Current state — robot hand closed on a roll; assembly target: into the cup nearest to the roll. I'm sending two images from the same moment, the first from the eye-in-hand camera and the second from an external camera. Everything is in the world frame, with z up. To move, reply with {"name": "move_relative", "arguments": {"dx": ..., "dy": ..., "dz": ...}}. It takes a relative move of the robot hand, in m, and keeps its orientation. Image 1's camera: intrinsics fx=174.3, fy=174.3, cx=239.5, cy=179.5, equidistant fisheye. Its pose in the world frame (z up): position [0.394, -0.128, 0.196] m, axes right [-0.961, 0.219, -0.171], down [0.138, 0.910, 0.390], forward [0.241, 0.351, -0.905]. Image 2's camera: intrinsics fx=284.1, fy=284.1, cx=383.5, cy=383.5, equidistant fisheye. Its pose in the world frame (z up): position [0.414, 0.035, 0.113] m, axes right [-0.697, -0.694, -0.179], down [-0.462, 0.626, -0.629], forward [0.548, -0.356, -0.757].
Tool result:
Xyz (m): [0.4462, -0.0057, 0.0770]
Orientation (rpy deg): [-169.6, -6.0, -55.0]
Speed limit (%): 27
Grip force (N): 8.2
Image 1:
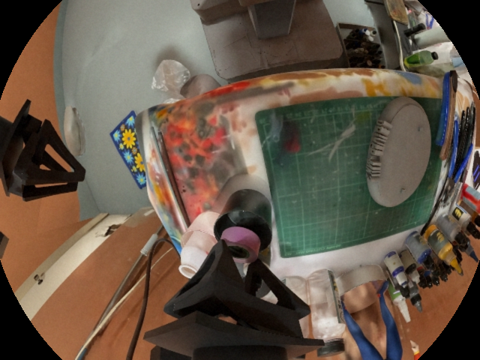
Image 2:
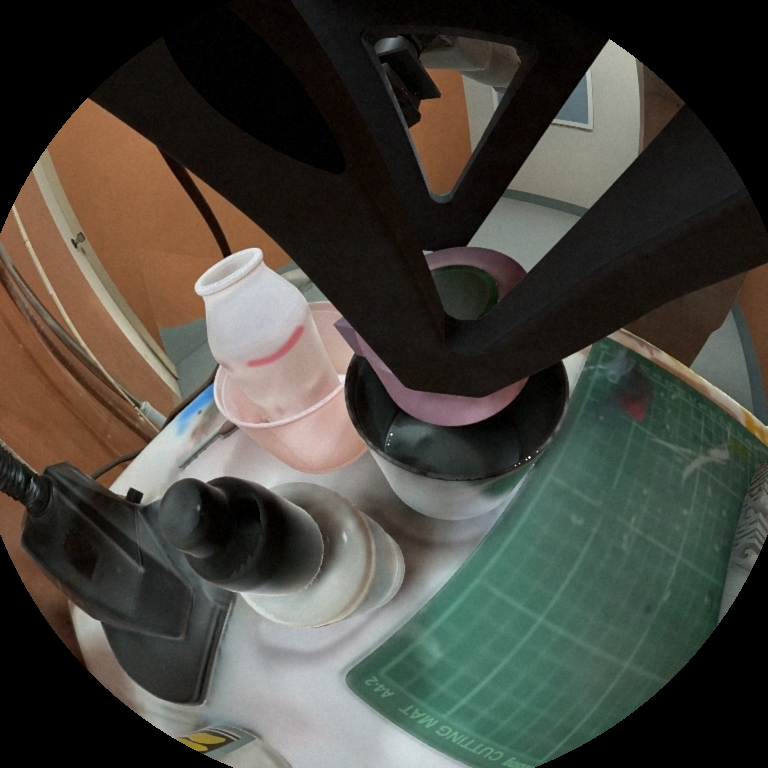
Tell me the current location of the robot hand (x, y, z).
[0.4462, -0.0057, 0.0770]
